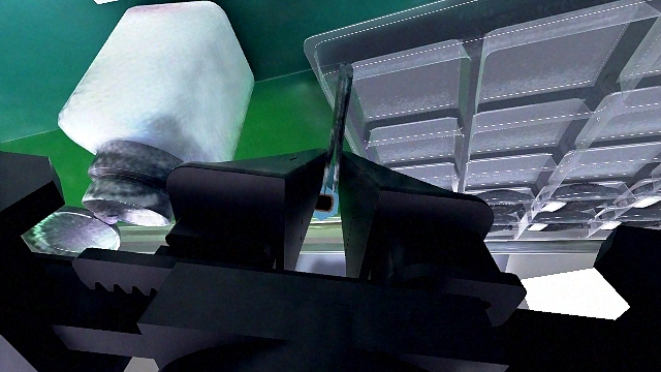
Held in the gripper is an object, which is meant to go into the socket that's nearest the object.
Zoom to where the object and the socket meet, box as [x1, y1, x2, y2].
[270, 140, 380, 250]
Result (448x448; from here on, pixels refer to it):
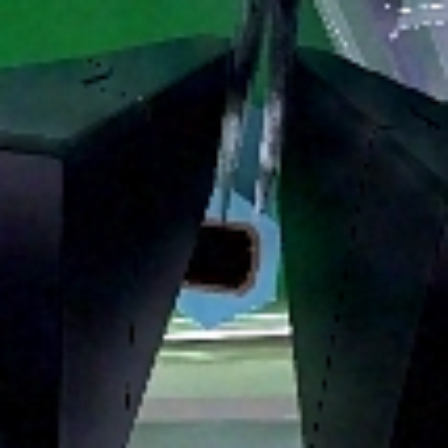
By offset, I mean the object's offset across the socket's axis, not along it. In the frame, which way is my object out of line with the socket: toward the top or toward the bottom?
top
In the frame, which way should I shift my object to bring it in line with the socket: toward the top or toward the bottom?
bottom
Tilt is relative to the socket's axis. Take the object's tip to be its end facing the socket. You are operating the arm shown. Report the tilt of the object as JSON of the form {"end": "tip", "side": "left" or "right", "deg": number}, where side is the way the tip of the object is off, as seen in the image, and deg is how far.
{"end": "tip", "side": "left", "deg": 1.7}
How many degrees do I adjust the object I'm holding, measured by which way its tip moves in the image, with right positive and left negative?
1.7°
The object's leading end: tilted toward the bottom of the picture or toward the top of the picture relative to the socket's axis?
down
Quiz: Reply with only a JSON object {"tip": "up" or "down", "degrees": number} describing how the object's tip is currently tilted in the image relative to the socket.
{"tip": "down", "degrees": 14.9}
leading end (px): (239, 220)
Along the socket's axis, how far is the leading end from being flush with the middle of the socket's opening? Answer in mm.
Hard to tell when looking along the axis: roughly 5 to 27 mm. A side view would help.
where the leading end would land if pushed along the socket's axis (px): (239, 220)
